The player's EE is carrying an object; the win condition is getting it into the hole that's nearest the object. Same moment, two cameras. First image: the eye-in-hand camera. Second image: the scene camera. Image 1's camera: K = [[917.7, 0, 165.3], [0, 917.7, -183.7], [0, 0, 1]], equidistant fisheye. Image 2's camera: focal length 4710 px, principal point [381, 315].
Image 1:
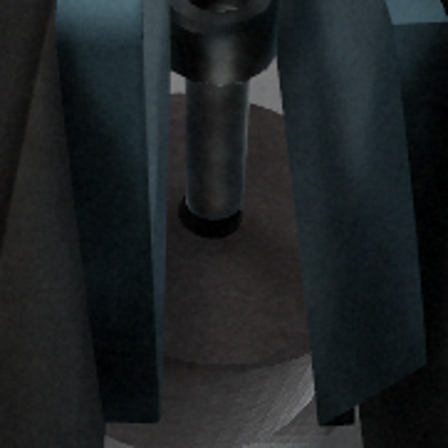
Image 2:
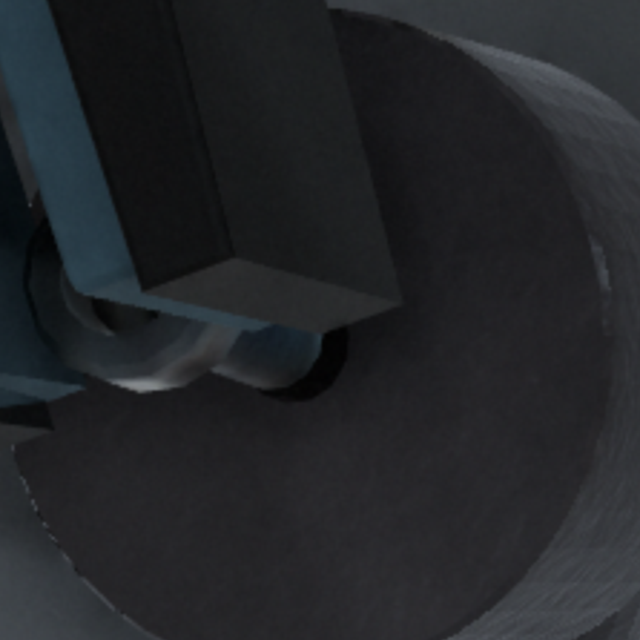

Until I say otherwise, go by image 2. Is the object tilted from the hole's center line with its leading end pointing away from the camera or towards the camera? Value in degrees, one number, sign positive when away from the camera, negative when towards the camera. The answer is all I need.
8
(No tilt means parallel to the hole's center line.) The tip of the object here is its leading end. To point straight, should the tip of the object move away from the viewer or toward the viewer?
toward
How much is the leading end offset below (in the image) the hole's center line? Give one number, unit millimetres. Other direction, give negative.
-0.1
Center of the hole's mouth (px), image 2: [292, 342]
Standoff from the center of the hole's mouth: 2.3 mm
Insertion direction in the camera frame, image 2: [0.40, 0.05, 0.92]
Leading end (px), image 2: [273, 337]
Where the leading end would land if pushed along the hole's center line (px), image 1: [210, 214]
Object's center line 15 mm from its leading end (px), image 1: [217, 90]
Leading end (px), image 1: [214, 200]
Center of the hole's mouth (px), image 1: [209, 213]
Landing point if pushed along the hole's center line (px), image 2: [291, 339]
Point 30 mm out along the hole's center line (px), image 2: [24, 311]
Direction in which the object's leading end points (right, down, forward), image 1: [0.02, 0.89, 0.45]
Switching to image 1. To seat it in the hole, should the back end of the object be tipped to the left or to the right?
right
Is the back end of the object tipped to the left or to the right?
left
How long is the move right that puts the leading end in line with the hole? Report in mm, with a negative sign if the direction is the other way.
-0.1
